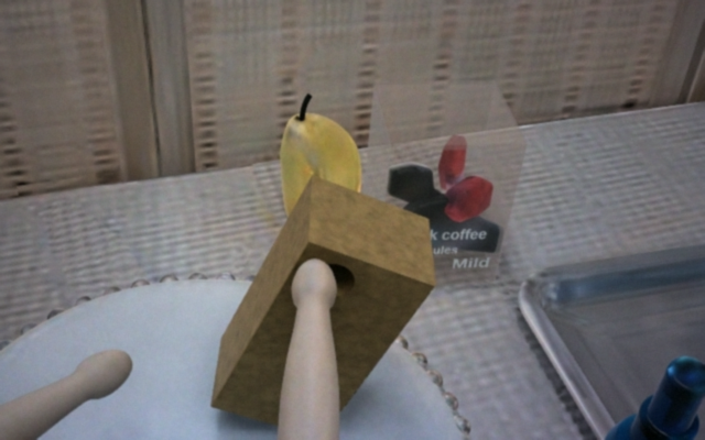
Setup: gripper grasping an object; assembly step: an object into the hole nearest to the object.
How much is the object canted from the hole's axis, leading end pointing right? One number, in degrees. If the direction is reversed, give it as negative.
-0.4
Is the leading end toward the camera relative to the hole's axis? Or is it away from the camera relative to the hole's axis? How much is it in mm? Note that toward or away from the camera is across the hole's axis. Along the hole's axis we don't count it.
toward, 7.2 mm
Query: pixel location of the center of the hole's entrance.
[332, 280]
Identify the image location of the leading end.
[315, 264]
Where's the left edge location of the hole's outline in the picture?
[309, 279]
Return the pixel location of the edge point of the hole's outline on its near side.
[332, 263]
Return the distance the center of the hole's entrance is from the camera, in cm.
26.9 cm
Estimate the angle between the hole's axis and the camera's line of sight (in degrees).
43.6 degrees
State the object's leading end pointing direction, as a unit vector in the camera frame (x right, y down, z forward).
[-0.01, -0.64, 0.77]
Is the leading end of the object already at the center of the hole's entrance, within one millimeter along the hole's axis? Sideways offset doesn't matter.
yes
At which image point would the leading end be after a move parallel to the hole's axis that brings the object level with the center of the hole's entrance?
[315, 263]
